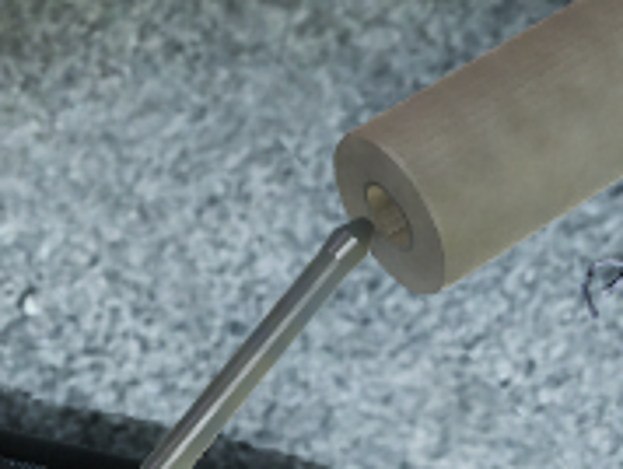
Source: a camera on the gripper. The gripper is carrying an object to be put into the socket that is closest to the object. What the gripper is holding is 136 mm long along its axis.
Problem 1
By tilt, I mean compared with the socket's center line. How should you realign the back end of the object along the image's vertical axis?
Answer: Tilt it up
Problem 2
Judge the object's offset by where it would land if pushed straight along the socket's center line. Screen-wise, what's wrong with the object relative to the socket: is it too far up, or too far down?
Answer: It's too far up on the screen.
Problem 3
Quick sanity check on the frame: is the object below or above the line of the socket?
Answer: Above
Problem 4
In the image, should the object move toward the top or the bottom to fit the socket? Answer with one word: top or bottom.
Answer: bottom
